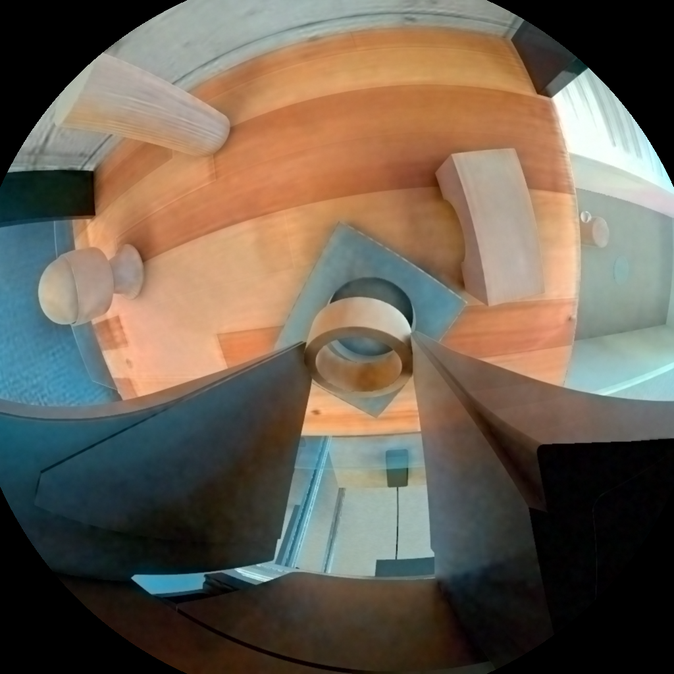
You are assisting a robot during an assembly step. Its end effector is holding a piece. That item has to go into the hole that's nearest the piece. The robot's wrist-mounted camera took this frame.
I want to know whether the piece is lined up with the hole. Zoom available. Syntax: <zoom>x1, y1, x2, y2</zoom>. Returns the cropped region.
<zoom>260, 250, 440, 430</zoom>
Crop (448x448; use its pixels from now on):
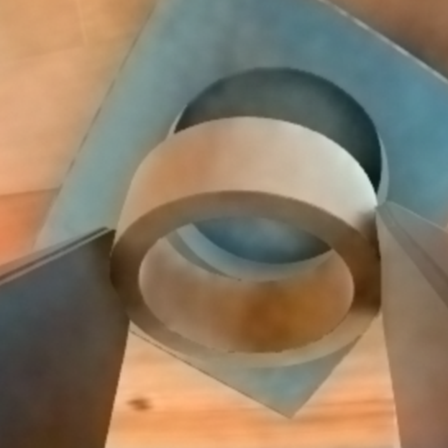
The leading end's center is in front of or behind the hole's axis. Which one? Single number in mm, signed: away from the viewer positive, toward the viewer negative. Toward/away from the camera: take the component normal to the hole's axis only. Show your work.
Leading end at (251, 219), hole at (273, 181)
Gap along the axis ≈ 13.2 mm
Pushed straight in, it lands at (257, 191)
Its miss has a component of 12.5 px away from the viewer
Scale that way ≈ 5.36 px/mm
Offset = 12.5 / 5.36 = 2.3 mm
=> 2.3
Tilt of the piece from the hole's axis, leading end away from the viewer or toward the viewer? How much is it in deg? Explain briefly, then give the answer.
Leading end at (251, 219)
10 mm back along its center line: (247, 266)
If it were straight, that would be at (246, 244)
The difference has a component of 24.2 px away from the viewer
At about 6.23 px/mm, that's 24.2 / 6.23 = 3.9 mm
Its tail end leans asin(3.9 / 10) = 23° that way, so its leading end points toward the viewer
=> 23° toward
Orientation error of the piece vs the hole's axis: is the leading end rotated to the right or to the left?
Left
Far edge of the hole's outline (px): (256, 283)
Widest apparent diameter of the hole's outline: 228 px
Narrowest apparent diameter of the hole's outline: 216 px
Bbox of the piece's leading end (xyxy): [128, 116, 377, 297]
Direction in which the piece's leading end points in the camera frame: [0.13, -0.70, 0.70]
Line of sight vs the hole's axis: 18°
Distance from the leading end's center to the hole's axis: 3.5 mm
